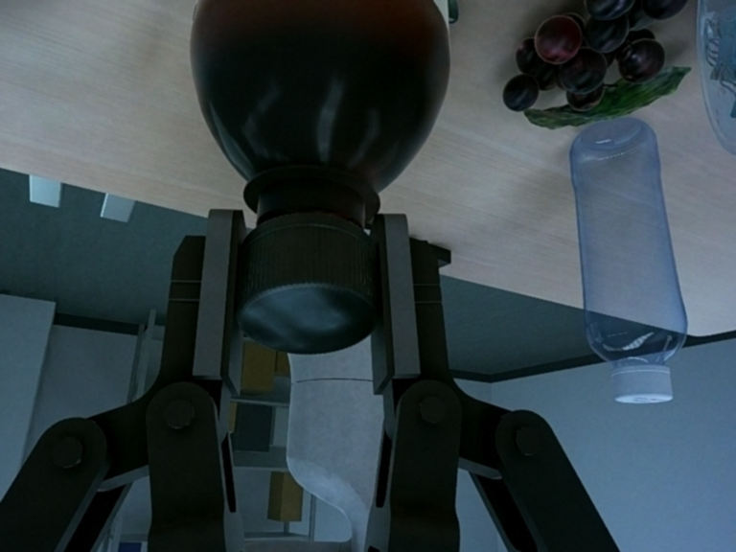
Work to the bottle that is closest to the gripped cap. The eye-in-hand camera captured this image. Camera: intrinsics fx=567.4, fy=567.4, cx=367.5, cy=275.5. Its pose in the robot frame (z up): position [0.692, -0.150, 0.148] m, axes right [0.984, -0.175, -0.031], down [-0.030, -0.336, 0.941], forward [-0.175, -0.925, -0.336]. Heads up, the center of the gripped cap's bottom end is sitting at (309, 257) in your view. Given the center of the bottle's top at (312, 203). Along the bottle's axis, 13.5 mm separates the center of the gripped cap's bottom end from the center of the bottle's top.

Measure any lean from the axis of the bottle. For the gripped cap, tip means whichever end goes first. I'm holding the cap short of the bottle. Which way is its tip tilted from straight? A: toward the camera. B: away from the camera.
B
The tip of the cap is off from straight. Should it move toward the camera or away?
toward
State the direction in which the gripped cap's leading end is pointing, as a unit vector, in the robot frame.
[-0.13, -0.25, -0.96]
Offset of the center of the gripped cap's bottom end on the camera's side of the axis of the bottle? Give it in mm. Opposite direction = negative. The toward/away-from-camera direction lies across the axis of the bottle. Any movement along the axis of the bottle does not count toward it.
-0.2
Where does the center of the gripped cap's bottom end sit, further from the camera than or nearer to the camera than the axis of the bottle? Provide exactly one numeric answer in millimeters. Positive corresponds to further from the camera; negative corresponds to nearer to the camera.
0.2
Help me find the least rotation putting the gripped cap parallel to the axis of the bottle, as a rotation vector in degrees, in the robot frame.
[15, -8, 0]
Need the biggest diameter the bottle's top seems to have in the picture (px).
138 px
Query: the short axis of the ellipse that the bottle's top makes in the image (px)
62 px
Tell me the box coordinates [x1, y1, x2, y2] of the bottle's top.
[242, 168, 380, 231]
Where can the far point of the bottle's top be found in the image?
(310, 231)
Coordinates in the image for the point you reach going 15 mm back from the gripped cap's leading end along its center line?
(308, 313)
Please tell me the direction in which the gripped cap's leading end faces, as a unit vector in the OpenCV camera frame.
[-0.06, -0.82, 0.58]
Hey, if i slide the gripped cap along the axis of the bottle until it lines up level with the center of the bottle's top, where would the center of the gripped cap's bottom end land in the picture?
(312, 204)
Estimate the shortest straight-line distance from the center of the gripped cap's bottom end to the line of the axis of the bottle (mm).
0.2 mm
